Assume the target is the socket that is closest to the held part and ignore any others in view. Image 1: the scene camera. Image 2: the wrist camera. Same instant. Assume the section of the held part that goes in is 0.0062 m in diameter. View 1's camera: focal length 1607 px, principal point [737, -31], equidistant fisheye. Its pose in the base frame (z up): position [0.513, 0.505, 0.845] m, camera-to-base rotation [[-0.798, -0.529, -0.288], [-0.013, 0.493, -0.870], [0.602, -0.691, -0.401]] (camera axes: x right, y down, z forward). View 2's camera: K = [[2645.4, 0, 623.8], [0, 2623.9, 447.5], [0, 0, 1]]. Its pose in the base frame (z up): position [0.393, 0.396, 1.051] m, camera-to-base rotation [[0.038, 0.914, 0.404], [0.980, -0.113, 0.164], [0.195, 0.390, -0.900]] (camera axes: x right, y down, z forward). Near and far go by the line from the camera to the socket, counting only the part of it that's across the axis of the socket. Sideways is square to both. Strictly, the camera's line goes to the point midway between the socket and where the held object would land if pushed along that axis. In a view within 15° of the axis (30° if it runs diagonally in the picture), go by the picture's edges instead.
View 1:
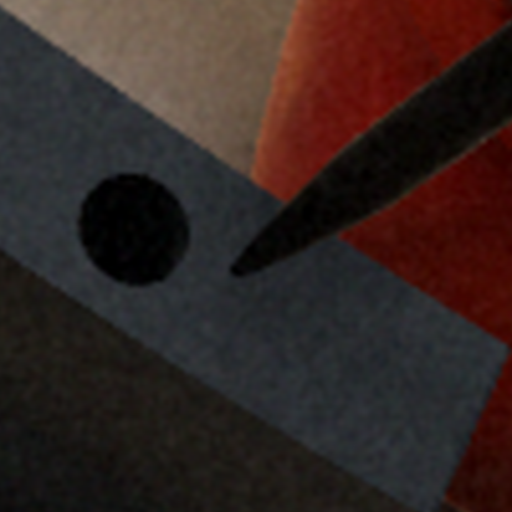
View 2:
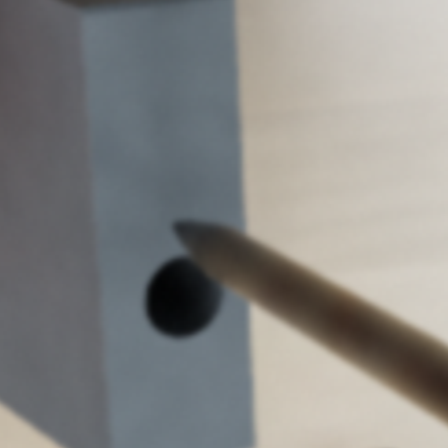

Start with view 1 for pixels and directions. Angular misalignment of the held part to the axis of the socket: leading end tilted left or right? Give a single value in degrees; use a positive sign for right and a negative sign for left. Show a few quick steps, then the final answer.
Leading end at [238, 269]
30 mm back along its center line: [431, 130]
If it were straight, that would be at [352, 162]
The difference has a component of 81.0 px right
At about 12.51 px/mm, that's 81.0 / 12.51 = 6.5 mm
Its tail end leans asin(6.5 / 30) = 13° that way, so its leading end points left
Answer: -13
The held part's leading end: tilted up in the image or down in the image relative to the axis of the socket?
down
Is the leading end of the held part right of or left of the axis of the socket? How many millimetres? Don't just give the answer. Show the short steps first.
Leading end at [238, 269], socket at [134, 229]
Gap along the axis ≈ 2.4 mm
Pushed straight in, it lands at [231, 276]
Its miss has a component of 102.7 px right
Scale that way ≈ 10.67 px/mm
Offset = 102.7 / 10.67 = 9.6 mm
Answer: right, 9.6 mm
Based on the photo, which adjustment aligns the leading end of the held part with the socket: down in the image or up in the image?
up
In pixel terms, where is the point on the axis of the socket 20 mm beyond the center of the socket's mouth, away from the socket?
[190, 157]
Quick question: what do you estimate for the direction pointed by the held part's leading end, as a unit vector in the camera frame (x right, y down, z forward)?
[-0.70, 0.48, 0.52]
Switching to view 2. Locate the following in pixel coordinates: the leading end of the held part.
[179, 227]
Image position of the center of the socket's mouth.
[184, 296]
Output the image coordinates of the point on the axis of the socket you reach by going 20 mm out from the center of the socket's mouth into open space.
[263, 341]
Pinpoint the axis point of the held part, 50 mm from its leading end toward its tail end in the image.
[291, 291]
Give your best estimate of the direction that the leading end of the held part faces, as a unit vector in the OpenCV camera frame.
[-0.38, -0.21, 0.90]
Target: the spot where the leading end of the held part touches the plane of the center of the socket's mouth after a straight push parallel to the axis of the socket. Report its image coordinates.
[170, 222]
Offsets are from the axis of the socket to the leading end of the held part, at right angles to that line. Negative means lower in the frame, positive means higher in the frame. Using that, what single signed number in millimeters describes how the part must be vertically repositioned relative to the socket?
-7.1 mm
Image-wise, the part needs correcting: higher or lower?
Lower
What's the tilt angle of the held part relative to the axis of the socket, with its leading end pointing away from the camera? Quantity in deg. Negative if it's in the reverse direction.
+15
